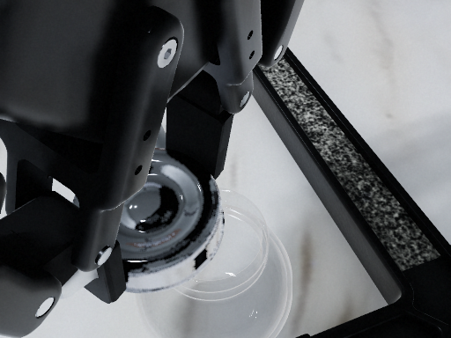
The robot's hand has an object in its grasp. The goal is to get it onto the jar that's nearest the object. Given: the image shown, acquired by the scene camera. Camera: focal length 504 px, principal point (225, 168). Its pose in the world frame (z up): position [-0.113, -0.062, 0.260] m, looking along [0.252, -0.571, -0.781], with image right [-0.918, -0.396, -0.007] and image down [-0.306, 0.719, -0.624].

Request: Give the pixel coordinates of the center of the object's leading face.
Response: (151, 225)
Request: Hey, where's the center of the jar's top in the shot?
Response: (210, 231)
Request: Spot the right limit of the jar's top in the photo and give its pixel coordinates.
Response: (267, 223)
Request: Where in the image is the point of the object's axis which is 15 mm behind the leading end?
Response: (145, 201)
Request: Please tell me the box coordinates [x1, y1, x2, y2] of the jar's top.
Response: [153, 186, 267, 284]
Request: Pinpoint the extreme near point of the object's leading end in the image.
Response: (157, 293)
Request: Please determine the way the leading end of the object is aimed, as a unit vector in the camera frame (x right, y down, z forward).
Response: [0.02, 0.62, 0.79]
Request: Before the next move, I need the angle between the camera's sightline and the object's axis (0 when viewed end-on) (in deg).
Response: 33°
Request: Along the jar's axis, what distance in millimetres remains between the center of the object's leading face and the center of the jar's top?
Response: 26.0 mm
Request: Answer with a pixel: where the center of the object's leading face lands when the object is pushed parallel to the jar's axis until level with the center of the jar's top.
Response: (159, 260)
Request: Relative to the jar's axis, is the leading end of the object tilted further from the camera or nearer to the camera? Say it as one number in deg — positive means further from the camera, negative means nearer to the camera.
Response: 1
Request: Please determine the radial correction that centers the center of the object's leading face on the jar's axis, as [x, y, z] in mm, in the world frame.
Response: [-13.6, -20.1, 0.0]
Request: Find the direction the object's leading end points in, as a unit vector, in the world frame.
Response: [-0.01, -0.02, -1.00]
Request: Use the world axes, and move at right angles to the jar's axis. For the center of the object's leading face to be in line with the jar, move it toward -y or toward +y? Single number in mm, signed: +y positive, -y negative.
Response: -20.1
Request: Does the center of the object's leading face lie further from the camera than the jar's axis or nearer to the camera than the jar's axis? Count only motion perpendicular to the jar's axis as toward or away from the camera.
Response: nearer
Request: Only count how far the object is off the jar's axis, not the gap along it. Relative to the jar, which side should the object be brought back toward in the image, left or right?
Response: Right
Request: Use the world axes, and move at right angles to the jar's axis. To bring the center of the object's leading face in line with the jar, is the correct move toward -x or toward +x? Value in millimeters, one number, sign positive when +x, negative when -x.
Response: -13.6
